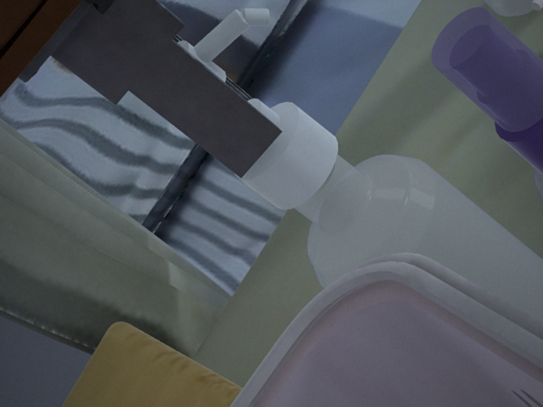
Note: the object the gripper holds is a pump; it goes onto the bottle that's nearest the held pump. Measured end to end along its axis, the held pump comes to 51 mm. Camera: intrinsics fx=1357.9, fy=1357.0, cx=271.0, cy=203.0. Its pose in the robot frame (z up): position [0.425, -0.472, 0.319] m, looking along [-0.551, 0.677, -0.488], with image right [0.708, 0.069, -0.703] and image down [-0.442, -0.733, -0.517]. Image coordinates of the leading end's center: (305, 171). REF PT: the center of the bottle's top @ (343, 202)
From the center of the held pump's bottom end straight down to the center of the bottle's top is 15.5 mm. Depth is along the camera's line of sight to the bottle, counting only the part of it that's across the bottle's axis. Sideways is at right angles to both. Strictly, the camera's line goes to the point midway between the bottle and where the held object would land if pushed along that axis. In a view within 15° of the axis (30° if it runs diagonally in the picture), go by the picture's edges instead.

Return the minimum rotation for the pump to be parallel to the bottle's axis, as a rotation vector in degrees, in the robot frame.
[2, -2, 0]
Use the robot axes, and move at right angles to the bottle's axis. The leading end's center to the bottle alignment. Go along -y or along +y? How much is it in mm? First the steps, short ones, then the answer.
Move toward the bottom of the picture ≈ 0.4 mm, along [-0.80, -0.60, 0.00]
Move to the far side ≈ 0.0 mm, along [-0.60, 0.80, 0.00]
y: 0.4 × -0.6 + 0.0 × 0.8 = -0.2 mm
=> -y, 0.2 mm
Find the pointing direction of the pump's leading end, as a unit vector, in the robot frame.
[-0.03, -0.03, -1.00]
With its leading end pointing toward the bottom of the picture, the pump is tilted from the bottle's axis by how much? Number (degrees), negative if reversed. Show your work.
Leading end at (305, 171)
10 mm back along its center line: (280, 150)
If it were straight, that would be at (280, 152)
The difference has a component of 1.4 px toward the top of the picture
At about 3.72 px/mm, that's 1.4 / 3.72 = 0.4 mm
Its back end leans asin(0.4 / 10) = 2° that way, so its leading end points toward the bottom of the picture
=> 2
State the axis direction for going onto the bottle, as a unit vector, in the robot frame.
[0.00, 0.00, -1.00]
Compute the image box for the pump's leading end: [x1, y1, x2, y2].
[272, 134, 340, 210]
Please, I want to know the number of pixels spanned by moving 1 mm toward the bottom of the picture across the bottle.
3.6
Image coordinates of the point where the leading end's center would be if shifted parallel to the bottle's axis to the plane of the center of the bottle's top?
(344, 201)
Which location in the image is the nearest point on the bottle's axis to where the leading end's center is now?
(304, 173)
